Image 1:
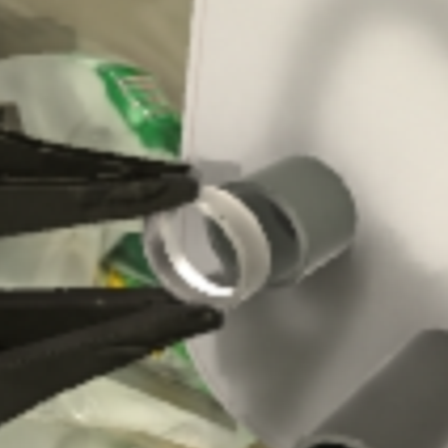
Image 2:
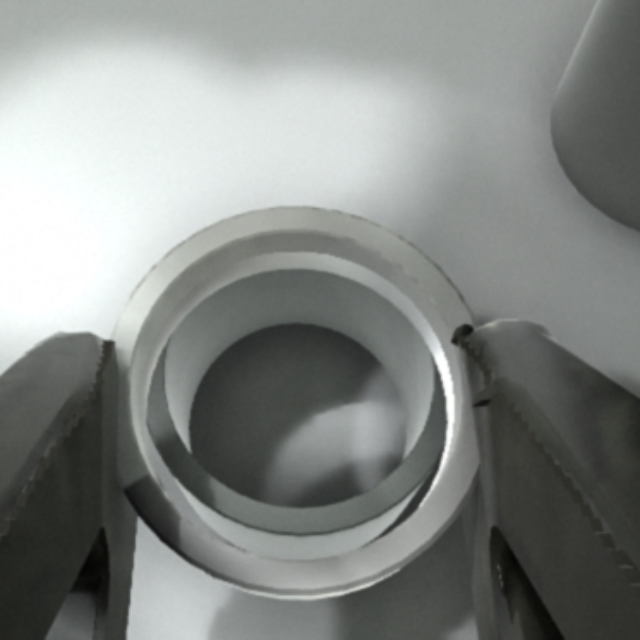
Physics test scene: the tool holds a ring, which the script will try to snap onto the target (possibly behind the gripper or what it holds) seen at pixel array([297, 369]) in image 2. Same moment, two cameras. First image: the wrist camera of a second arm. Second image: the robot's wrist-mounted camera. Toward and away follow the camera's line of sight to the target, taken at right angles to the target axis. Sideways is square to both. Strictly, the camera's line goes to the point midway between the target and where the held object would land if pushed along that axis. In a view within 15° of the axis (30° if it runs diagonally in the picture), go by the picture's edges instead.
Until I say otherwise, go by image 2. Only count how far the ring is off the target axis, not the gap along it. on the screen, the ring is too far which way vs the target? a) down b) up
a
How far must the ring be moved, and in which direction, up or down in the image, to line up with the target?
4.8 mm up
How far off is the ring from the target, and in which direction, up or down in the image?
4.8 mm down
